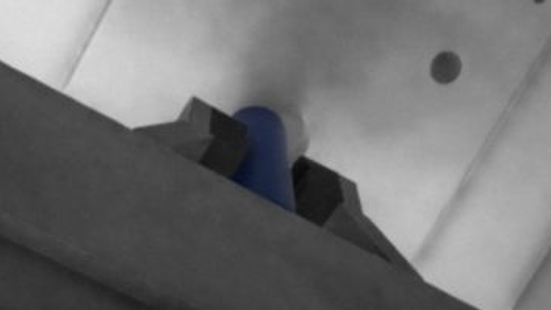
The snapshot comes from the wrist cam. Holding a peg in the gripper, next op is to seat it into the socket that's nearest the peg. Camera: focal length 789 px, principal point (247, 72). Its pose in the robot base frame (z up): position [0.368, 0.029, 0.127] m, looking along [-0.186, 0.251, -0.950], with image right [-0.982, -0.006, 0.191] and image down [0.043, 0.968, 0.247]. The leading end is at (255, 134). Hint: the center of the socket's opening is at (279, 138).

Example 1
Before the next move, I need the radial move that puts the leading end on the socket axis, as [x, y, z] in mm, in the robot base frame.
[-7.1, 2.2, 0.0]
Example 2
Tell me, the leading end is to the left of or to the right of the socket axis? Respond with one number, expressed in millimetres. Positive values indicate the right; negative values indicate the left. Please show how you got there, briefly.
Leading end at (255, 134), socket at (279, 138)
Gap along the axis ≈ 2.1 mm
Pushed straight in, it lands at (253, 131)
Its miss has a component of 26.3 px to the left
Scale that way ≈ 3.7 px/mm
Offset = 26.3 / 3.7 = 7.1 mm
=> -7.1
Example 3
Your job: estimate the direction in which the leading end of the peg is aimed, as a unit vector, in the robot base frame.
[-0.19, -0.09, -0.98]
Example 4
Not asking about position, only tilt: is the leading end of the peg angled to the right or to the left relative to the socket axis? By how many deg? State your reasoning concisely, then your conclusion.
Leading end at (255, 134)
30 mm back along its center line: (256, 189)
If it were straight, that would be at (281, 177)
The difference has a component of 24.5 px to the left
At about 4.36 px/mm, that's 24.5 / 4.36 = 5.6 mm
Its tail end leans asin(5.6 / 30) = 11° that way, so its leading end points to the right
=> 11° right
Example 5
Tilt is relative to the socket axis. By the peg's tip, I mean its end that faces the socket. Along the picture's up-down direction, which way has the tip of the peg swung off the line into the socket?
Upward
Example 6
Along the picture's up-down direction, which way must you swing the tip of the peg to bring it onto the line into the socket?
Downward
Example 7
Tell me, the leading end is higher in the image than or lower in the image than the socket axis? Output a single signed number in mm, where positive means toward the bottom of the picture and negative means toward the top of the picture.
-2.3
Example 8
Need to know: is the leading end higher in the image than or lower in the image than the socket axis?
higher
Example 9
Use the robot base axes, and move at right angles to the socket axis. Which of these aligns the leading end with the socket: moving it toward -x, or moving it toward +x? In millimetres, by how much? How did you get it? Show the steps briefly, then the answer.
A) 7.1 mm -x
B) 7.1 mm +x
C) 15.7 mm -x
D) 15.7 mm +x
Move to the right ≈ 7.1 mm, along [-1.00, -0.01, 0.00]
Move toward the bottom of the picture ≈ 2.3 mm, along [-0.01, 1.00, 0.00]
x: 7.1 × -1.0 + 2.3 × -0.01 = -7.1 mm
=> A
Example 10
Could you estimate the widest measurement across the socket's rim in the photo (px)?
65
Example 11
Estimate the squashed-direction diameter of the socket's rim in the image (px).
59
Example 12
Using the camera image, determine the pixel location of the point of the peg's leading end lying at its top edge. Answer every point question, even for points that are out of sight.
(255, 105)
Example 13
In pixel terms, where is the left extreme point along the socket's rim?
(247, 140)
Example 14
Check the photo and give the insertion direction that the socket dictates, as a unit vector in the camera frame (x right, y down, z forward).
[-0.19, -0.25, 0.95]
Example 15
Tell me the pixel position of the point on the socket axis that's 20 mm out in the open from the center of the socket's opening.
(298, 165)
